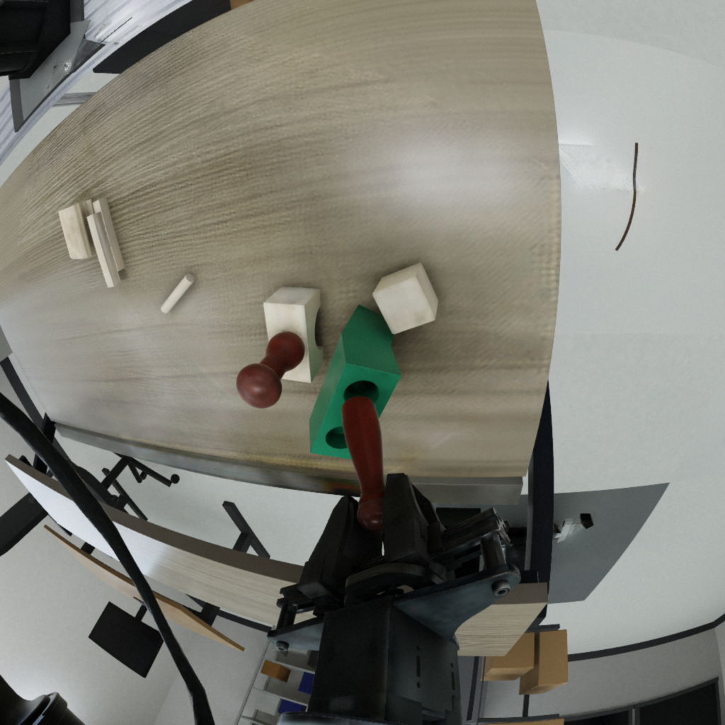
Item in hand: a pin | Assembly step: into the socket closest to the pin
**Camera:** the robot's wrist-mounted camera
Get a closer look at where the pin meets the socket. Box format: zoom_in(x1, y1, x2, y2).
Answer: zoom_in(280, 320, 480, 520)
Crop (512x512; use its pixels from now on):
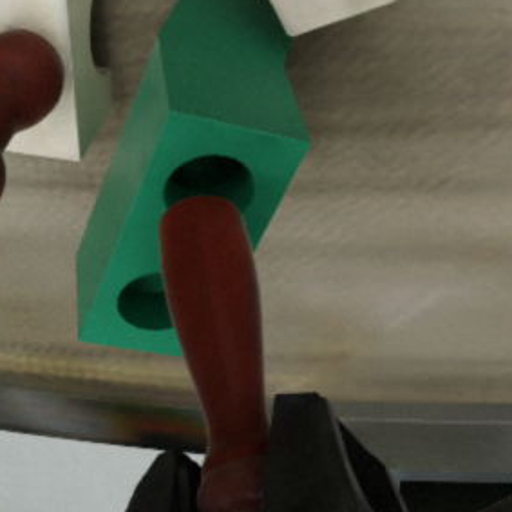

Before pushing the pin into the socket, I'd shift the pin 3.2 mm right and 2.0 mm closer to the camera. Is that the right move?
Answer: Not yet. Tilt the pin's tail end 7° closer to the camera, pivoting on its leading end. Then make that move, and slide it straight in.

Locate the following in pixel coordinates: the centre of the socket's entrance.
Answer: (209, 191)

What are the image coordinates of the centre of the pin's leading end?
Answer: (199, 222)

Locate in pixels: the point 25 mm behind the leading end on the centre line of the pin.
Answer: (217, 317)

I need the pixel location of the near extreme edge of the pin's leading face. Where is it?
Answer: (194, 193)

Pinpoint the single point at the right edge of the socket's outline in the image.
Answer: (255, 183)

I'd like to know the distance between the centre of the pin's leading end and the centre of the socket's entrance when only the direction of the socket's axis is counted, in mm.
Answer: 6.7

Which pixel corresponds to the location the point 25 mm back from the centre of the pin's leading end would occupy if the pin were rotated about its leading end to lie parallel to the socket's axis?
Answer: (215, 308)

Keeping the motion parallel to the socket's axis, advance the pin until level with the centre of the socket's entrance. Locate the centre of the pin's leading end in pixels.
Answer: (196, 201)
